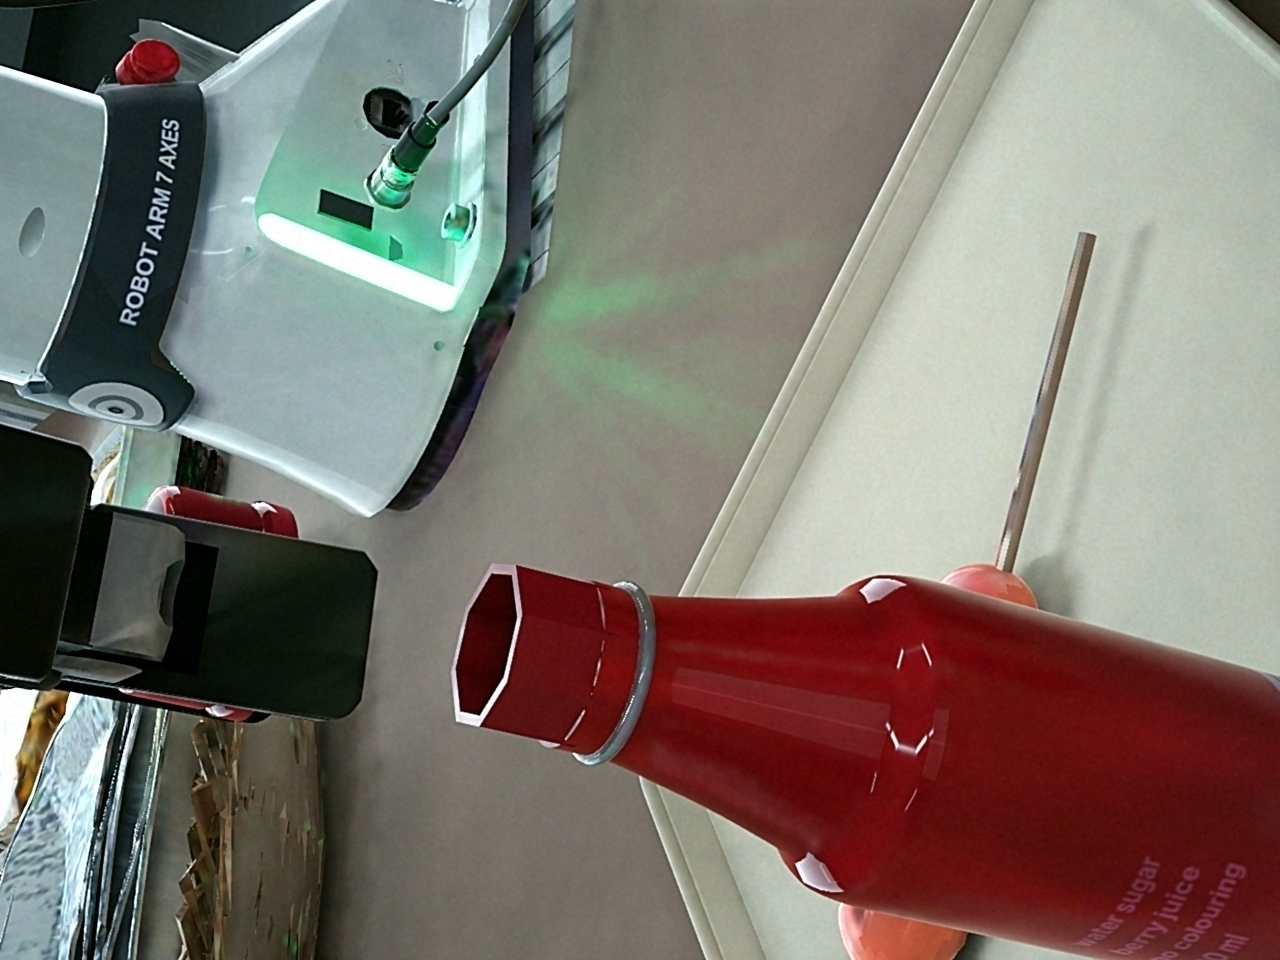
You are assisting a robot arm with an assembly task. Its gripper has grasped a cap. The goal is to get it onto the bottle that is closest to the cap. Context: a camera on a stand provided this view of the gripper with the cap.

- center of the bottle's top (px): (485, 643)
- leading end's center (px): (260, 613)
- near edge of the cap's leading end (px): (290, 620)
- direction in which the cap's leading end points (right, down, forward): [0.90, 0.22, 0.39]
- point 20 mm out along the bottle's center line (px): (349, 611)
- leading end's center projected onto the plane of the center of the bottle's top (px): (472, 662)

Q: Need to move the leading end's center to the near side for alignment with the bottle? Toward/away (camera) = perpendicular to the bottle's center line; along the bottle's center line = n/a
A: yes

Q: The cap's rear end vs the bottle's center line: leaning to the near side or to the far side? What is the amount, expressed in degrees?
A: 0°

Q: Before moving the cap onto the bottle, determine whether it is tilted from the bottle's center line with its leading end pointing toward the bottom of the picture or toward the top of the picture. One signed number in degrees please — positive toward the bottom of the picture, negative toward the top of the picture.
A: -1

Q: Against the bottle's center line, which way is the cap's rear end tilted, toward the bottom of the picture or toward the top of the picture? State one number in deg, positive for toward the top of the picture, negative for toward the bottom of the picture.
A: -1
